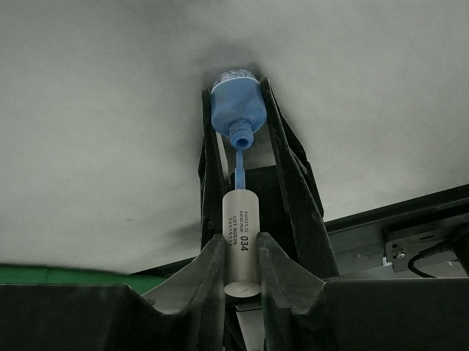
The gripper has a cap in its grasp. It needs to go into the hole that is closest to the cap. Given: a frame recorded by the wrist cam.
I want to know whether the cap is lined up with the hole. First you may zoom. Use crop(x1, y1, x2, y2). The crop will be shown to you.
crop(180, 130, 280, 230)
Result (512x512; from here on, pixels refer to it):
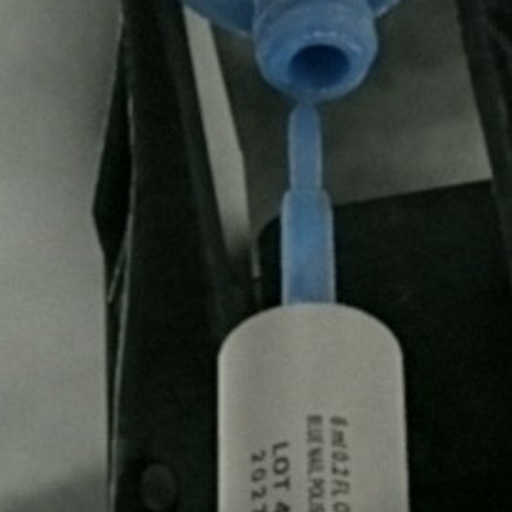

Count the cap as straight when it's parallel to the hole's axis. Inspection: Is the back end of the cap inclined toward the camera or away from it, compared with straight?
The back end is inclined 4.7° toward the camera.

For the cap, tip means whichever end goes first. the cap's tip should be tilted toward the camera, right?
yes

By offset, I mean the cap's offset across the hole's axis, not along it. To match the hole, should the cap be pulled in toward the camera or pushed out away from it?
Pulled in

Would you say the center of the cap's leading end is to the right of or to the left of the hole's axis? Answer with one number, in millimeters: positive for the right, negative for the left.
-2

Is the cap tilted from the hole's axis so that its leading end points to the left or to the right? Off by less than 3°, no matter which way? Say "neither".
right

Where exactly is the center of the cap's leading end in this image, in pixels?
(304,106)

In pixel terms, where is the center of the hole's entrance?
(318,66)

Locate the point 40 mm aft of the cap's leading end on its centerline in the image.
(311,411)

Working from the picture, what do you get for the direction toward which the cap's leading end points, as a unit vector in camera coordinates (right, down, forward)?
[-0.01, -0.73, 0.68]

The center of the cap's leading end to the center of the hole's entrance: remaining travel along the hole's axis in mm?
2 mm

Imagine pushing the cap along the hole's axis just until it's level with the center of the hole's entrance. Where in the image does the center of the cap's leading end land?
(302,96)

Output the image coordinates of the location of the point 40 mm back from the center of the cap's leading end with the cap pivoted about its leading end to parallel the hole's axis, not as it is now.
(345,428)
